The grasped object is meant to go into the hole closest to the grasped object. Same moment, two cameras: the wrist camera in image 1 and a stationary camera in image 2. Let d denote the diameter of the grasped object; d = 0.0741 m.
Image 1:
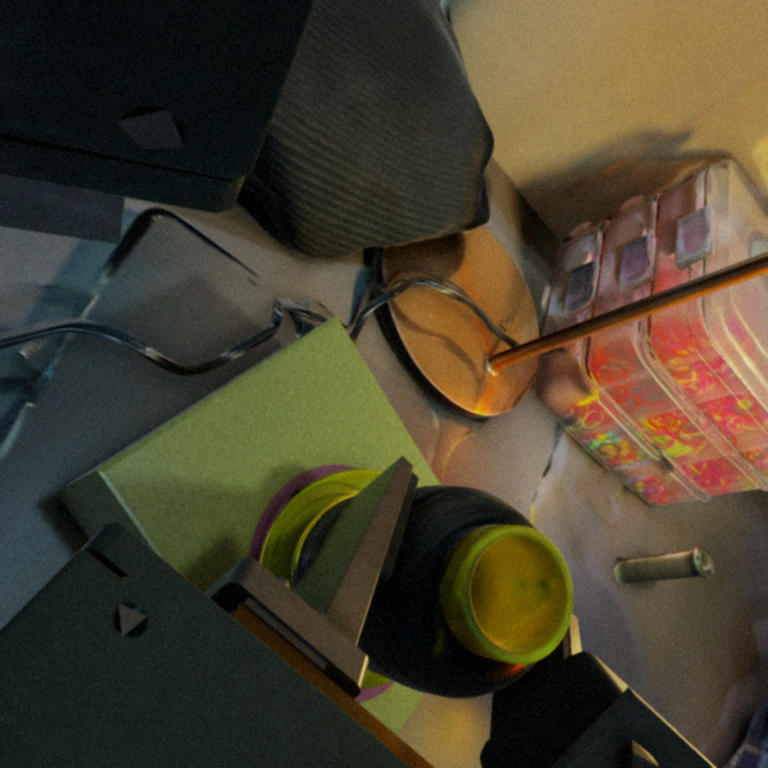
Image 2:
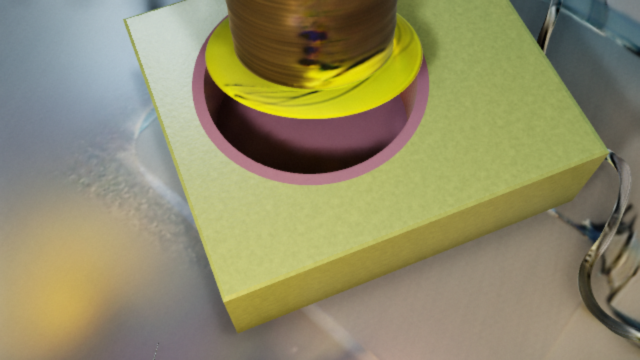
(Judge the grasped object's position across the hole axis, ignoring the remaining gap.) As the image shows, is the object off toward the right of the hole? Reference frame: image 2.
Yes
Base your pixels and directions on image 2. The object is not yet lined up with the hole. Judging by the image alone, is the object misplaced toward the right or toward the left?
Toward the right
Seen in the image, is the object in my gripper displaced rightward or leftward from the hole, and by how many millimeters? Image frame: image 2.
Rightward, 1.4 mm
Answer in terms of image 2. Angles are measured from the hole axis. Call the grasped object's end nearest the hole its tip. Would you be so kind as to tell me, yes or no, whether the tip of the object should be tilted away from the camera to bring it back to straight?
Yes
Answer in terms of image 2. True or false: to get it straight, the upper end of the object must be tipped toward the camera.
True
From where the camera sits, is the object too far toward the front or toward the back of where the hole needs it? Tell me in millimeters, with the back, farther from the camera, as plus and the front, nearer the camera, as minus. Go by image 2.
+2.8 mm
